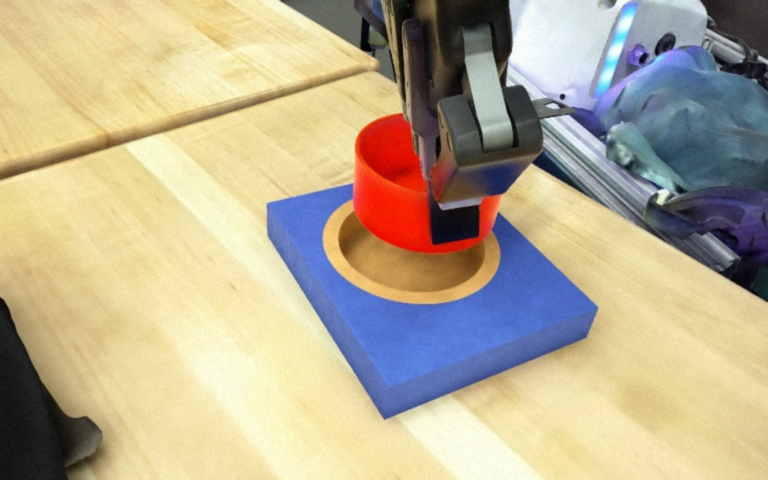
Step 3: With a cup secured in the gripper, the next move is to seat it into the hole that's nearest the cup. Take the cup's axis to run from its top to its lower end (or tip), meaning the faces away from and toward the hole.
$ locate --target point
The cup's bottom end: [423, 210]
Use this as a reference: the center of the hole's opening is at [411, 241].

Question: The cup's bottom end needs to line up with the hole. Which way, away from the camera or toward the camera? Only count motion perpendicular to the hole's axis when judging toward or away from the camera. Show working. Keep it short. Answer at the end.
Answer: Lower end at [423, 210], hole at [411, 241]
Gap along the axis ≈ 10.4 mm
Pushed straight in, it lands at [420, 226]
Its miss has a component of 15.5 px away from the camera
Scale that way ≈ 1.24 px/mm
Offset = 15.5 / 1.24 = 12.5 mm
Answer: Toward
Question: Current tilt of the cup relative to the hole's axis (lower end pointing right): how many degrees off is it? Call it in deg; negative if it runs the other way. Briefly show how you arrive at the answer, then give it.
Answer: Lower end at [423, 210]
10 mm back along its center line: [426, 194]
If it were straight, that would be at [426, 194]
The difference has a component of 0.2 px right
At about 2.05 px/mm, that's 0.2 / 2.05 = 0.1 mm
Its top leans asin(0.1 / 10) = 1° that way, so its lower end points left
Answer: -1
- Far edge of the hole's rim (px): [418, 199]
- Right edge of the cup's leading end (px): [492, 221]
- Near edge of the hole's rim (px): [403, 290]
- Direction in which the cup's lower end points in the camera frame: [-0.10, 0.77, 0.63]
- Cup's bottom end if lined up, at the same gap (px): [414, 224]
